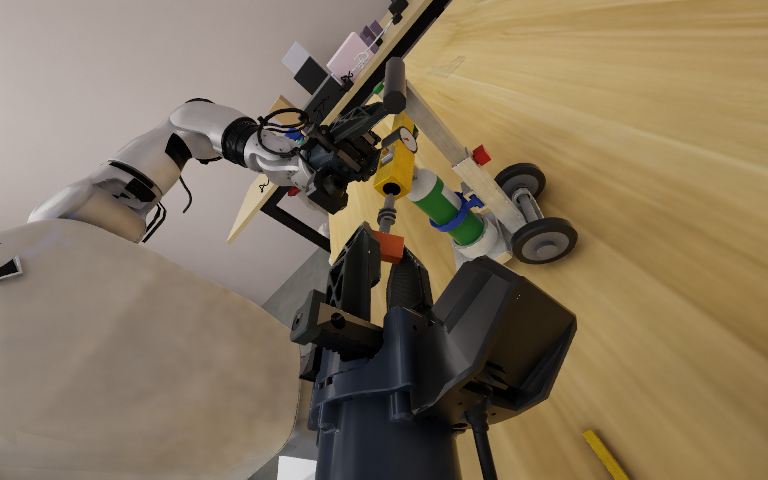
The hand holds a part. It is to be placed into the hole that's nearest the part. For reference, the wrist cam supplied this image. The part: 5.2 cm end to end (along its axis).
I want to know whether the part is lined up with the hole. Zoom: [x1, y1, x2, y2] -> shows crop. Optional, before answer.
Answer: [340, 140, 440, 240]
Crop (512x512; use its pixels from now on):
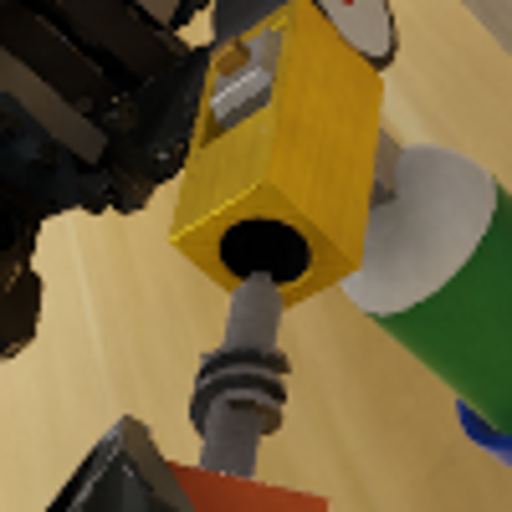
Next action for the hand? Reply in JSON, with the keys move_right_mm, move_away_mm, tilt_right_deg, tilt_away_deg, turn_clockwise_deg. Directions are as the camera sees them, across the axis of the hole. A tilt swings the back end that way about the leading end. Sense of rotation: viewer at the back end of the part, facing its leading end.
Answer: {"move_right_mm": -0.2, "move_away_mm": 1.9, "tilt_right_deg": 1, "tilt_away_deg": -1, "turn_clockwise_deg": 0}
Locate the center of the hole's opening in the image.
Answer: [263, 254]
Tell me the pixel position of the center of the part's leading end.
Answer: [261, 276]
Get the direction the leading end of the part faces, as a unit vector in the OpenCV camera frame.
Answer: [0.15, -0.81, 0.57]
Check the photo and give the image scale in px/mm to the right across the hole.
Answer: 7.2
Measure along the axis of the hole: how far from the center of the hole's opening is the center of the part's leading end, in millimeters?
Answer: 6.1 mm
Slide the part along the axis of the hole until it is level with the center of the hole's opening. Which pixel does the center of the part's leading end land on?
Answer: [267, 245]
